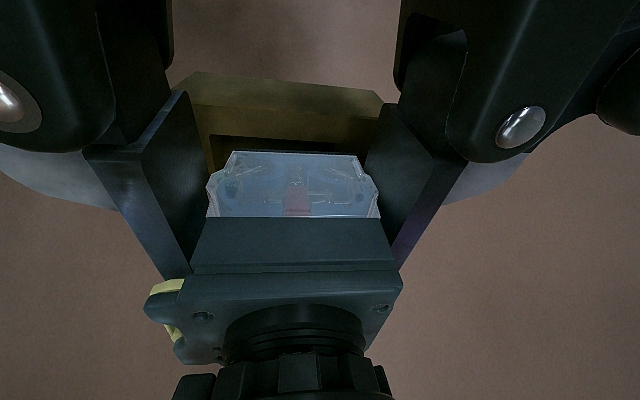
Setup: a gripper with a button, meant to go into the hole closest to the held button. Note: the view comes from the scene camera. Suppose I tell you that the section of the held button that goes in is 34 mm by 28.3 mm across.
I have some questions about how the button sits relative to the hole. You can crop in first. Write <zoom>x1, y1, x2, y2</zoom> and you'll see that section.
<zoom>100, 40, 460, 400</zoom>
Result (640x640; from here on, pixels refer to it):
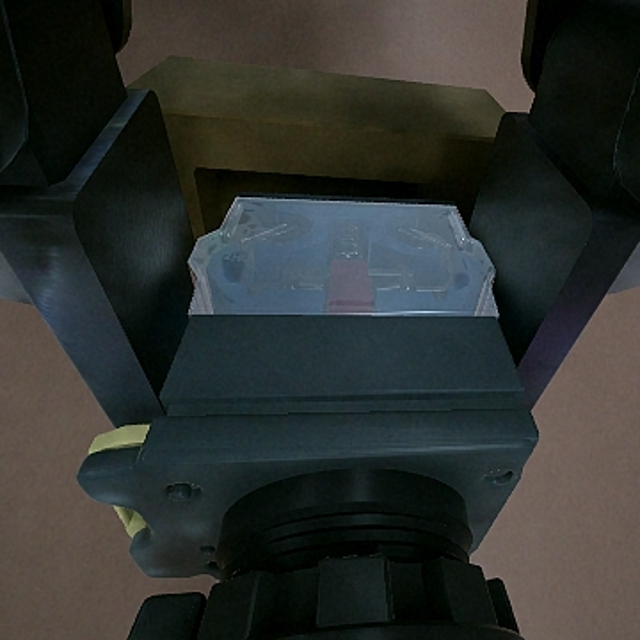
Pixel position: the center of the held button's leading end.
x=346, y=266
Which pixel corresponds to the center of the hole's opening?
x=317, y=257
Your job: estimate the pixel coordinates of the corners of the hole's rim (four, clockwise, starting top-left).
x=192, y=167, x=433, y=184, x=405, y=321, x=221, y=317
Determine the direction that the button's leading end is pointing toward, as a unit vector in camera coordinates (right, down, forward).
[-0.08, -0.64, 0.76]
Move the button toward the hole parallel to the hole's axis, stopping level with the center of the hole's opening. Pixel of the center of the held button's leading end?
x=346, y=244
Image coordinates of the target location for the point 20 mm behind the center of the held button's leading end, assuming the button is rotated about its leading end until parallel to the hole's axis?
x=348, y=355
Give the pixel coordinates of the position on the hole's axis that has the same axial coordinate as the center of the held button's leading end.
x=315, y=279
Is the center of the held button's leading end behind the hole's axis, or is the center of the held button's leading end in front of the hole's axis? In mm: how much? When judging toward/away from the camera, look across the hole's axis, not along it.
3.0 mm in front
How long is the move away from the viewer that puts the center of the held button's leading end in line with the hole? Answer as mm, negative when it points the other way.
3.0
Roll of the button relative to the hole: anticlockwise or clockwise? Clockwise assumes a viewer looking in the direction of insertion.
anticlockwise
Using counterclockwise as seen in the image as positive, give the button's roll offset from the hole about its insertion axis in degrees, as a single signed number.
2
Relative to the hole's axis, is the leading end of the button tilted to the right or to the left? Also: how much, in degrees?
0°
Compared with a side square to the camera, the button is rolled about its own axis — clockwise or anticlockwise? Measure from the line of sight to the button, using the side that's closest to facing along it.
clockwise
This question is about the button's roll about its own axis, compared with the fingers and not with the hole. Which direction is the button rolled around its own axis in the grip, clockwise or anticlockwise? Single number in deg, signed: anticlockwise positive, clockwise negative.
1
